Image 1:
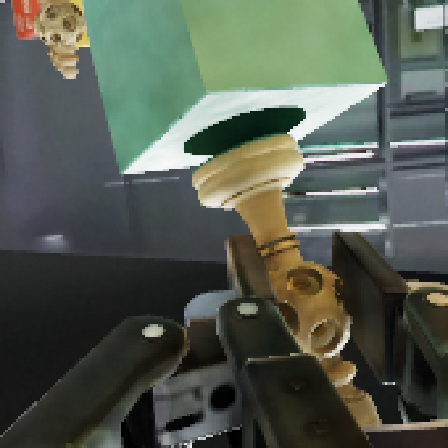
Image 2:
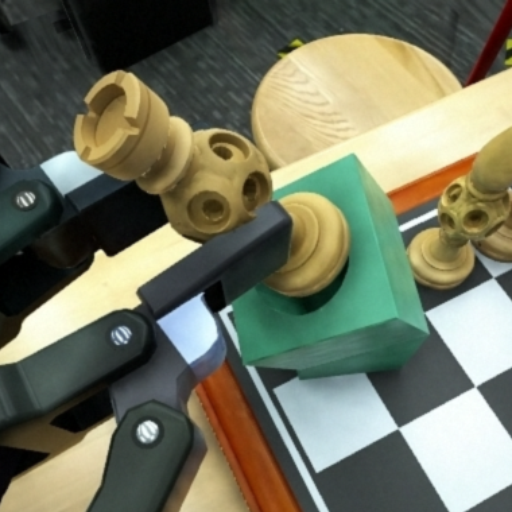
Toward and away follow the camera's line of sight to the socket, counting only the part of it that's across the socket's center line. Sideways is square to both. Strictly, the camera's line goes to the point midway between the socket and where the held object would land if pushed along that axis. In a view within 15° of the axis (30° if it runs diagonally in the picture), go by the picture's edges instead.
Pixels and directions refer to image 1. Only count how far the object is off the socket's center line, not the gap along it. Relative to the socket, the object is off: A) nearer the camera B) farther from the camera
B
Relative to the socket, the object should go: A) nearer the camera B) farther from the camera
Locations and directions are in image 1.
A
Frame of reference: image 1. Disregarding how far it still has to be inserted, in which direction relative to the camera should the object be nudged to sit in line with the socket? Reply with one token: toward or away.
toward
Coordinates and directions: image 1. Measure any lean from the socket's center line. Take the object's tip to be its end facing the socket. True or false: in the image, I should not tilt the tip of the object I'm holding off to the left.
True
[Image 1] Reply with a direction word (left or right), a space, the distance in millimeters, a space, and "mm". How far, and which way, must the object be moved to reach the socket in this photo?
right 2.4 mm
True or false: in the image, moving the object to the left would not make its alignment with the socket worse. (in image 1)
False
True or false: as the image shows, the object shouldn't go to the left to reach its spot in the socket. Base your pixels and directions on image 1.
True
